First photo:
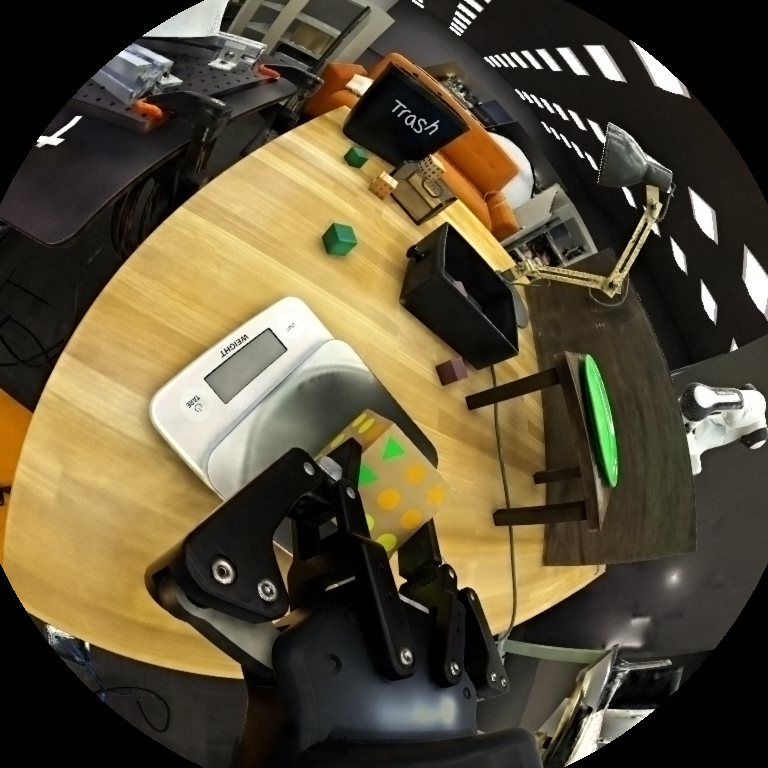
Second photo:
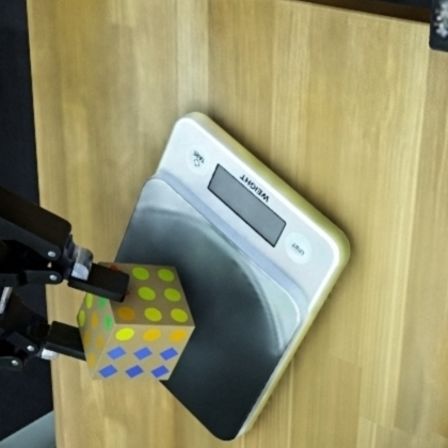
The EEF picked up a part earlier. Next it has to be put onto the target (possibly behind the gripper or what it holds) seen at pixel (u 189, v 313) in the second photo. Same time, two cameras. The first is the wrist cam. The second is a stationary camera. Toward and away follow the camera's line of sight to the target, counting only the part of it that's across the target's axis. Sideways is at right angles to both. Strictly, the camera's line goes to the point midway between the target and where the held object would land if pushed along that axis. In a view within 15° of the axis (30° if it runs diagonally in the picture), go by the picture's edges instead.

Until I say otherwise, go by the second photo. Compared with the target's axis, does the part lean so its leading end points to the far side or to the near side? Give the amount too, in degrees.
13° to the near side

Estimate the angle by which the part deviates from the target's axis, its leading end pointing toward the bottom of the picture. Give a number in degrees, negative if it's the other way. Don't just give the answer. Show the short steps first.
Leading end at (171,323)
50 mm back along its center line: (102,320)
If it were straight, that would be at (119,351)
The difference has a component of 35.6 px toward the top of the picture
At about 1.52 px/mm, that's 35.6 / 1.52 = 23.4 mm
Its back end leans asin(23.4 / 50) = 28° that way, so its leading end points toward the bottom of the picture
Answer: 28
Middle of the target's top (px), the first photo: (349,465)
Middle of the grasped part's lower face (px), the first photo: (363,465)
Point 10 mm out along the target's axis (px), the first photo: (357,464)
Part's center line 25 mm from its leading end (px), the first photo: (373,478)
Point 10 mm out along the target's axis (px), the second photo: (179,318)
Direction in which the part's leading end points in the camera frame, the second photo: [0.87, 0.08, 0.49]
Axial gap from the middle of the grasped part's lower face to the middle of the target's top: 17.0 mm
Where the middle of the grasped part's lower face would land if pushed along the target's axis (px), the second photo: (188,313)
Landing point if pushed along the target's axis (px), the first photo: (350,467)

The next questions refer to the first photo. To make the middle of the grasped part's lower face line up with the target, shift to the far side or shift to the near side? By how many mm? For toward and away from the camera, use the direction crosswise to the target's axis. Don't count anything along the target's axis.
0.5 mm to the near side
